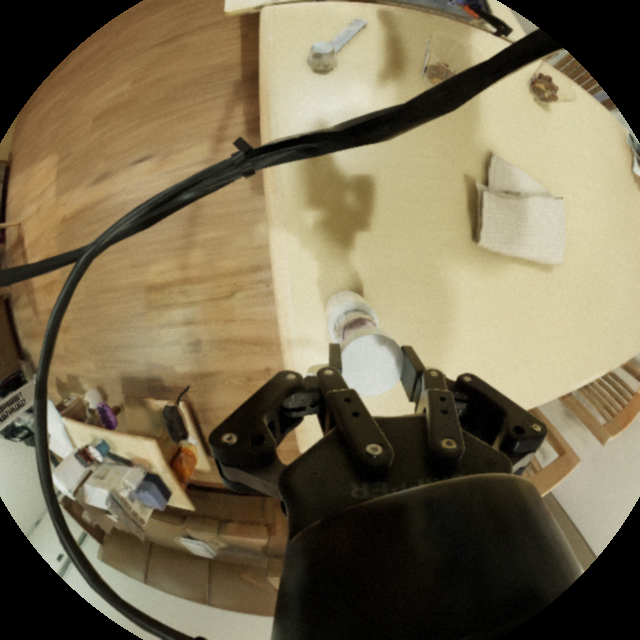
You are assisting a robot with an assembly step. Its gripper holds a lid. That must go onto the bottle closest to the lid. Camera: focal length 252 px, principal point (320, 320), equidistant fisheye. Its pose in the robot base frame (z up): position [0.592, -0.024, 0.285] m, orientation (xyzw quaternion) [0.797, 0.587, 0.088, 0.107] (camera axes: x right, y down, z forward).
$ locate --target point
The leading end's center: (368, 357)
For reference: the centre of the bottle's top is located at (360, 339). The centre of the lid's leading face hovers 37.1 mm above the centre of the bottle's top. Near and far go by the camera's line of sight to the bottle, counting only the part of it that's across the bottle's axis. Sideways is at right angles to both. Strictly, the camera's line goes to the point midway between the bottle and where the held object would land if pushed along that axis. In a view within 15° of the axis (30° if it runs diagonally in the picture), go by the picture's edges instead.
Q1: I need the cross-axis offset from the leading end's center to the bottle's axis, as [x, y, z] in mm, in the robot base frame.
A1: [-0.2, 0.0, 0.0]

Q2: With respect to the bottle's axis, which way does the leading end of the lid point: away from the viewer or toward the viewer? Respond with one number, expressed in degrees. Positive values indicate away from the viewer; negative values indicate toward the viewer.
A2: 5

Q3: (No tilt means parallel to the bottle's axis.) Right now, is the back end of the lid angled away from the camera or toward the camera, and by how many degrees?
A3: Toward the camera, 5 degrees

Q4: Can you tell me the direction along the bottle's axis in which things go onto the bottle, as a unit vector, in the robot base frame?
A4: [0.00, 0.00, -1.00]

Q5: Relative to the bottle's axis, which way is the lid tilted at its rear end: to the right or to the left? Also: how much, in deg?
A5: left, 2°

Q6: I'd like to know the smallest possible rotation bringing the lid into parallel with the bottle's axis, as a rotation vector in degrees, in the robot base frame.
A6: [-3, 4, 0]
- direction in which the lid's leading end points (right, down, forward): [0.06, -0.22, 0.97]
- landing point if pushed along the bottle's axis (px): (360, 339)
